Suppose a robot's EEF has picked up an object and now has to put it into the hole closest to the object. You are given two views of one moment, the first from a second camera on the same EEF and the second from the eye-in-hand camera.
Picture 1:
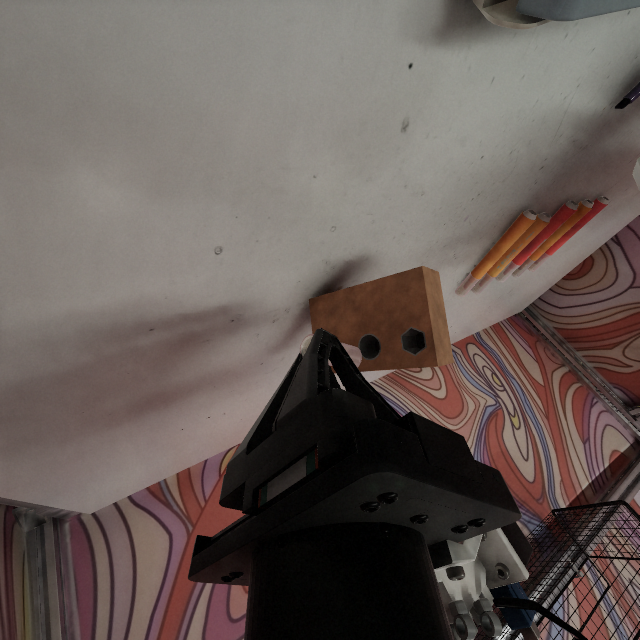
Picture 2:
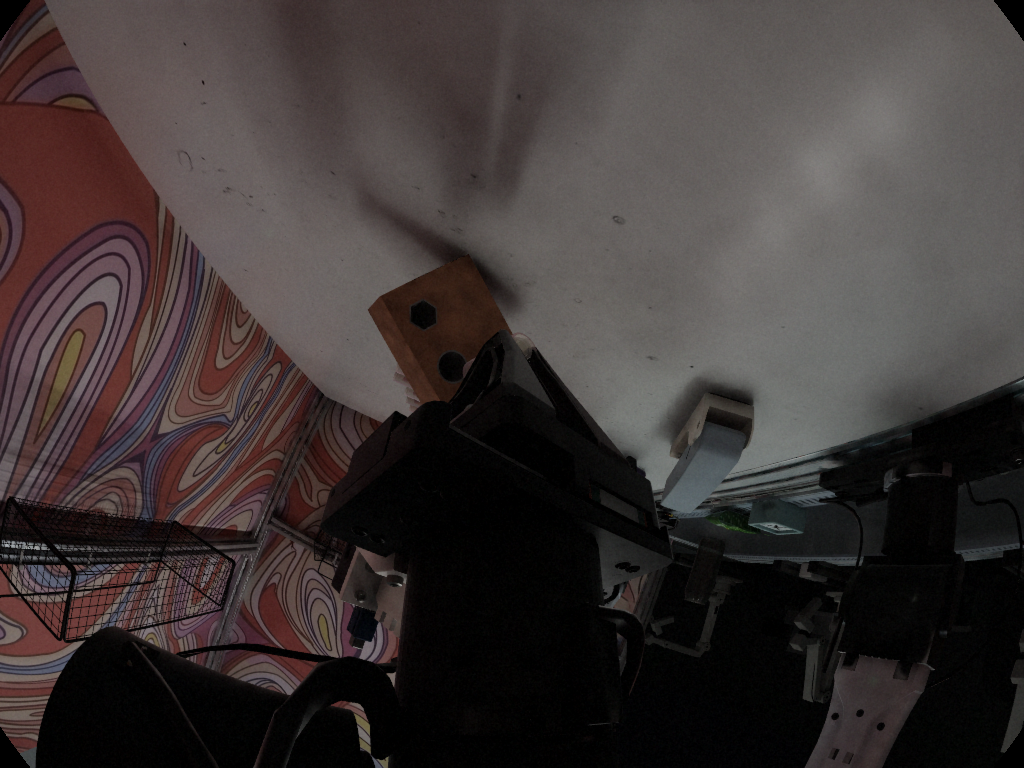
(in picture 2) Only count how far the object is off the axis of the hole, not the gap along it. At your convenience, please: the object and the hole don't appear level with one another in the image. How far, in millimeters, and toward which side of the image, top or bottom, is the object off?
Toward the bottom, 7.8 mm
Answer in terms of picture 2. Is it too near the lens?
Yes
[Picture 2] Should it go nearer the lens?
No
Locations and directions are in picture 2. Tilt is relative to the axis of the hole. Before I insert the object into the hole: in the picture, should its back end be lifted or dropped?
Dropped
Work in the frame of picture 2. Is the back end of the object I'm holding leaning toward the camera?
No.
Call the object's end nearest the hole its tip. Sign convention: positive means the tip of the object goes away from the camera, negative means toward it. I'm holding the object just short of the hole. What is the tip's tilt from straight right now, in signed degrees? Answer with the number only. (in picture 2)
-12.7
